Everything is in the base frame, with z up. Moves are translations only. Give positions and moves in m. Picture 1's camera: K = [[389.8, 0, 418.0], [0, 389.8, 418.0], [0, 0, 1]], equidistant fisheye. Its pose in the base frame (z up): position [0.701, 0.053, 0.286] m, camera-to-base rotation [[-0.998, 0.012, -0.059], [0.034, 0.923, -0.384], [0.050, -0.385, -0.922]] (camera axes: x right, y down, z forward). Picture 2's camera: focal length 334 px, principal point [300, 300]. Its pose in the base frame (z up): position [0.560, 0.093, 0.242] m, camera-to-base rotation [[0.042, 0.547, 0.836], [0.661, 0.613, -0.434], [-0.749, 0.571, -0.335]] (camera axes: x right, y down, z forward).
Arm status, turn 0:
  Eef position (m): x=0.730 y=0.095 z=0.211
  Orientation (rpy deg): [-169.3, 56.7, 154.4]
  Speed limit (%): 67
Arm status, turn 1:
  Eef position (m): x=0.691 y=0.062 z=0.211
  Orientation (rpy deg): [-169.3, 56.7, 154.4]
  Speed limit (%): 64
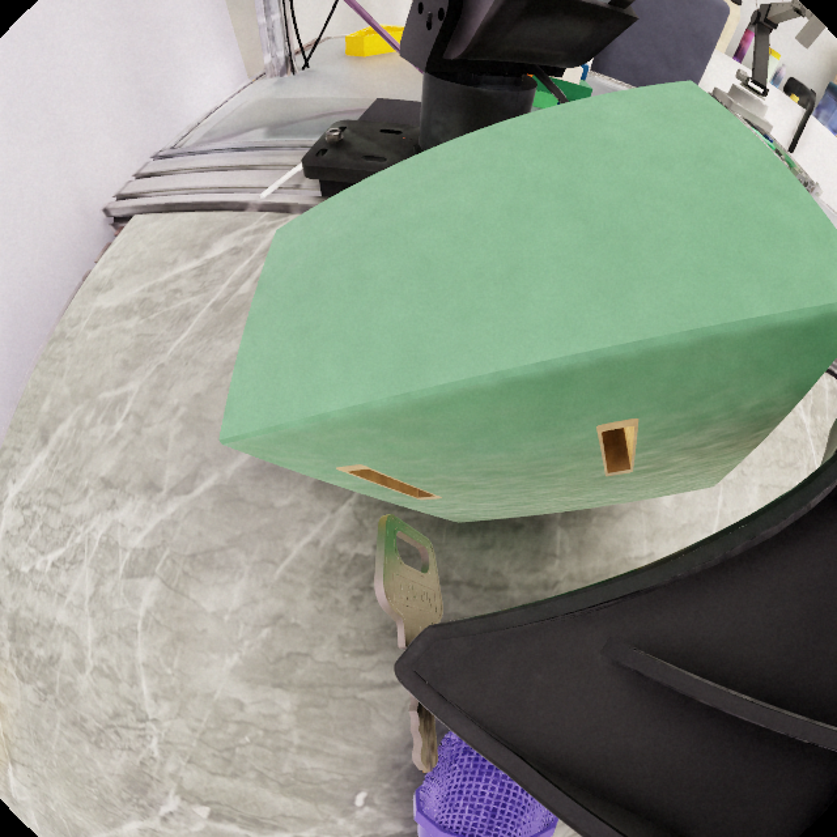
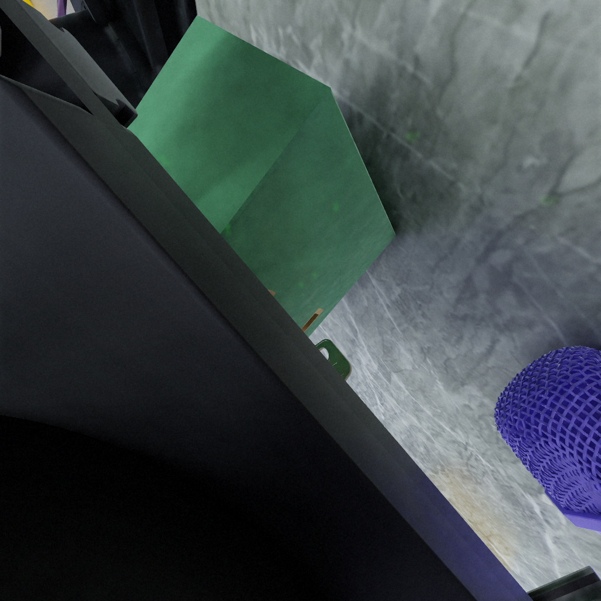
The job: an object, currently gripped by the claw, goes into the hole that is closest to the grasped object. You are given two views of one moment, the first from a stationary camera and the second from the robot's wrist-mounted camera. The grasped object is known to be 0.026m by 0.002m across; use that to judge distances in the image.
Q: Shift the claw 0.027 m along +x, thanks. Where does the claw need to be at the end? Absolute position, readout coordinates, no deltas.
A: x=0.718 y=0.062 z=0.211
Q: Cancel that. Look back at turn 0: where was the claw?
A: x=0.730 y=0.095 z=0.211
